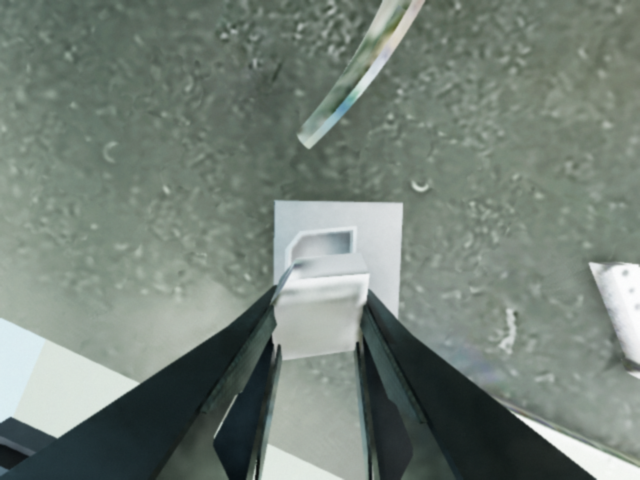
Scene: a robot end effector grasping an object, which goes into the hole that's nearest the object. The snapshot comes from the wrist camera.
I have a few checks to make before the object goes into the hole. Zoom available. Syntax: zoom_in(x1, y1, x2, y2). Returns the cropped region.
zoom_in(240, 150, 420, 330)
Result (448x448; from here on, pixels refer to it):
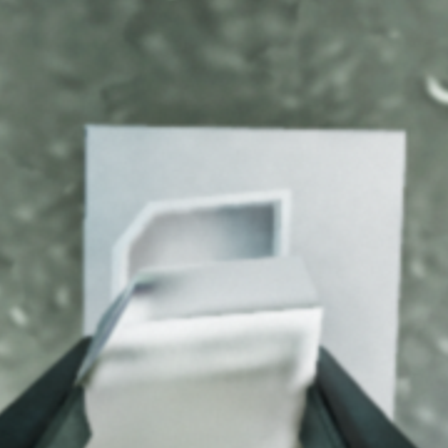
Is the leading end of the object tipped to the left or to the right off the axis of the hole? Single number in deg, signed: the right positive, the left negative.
1
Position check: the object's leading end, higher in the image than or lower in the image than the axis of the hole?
Lower
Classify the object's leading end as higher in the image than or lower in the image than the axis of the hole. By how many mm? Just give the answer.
5.7 mm lower
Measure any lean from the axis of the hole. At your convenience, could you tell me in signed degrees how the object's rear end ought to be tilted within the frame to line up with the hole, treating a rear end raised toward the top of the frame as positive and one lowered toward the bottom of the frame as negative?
+12°
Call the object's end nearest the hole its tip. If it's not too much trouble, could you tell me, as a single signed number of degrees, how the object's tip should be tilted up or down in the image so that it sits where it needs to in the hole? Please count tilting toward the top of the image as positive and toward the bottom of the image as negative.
-12°
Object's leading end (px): (196, 362)
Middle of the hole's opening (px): (198, 293)
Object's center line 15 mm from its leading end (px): (194, 414)
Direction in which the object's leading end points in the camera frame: [0.02, -0.29, 0.96]
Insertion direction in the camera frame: [0.01, -0.08, 1.00]
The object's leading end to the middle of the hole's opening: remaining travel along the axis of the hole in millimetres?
Can't tell exactly when looking along the axis: probably 26 to 41 mm. A side view would help.
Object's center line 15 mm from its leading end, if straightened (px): (195, 394)
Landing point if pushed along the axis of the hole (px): (197, 318)
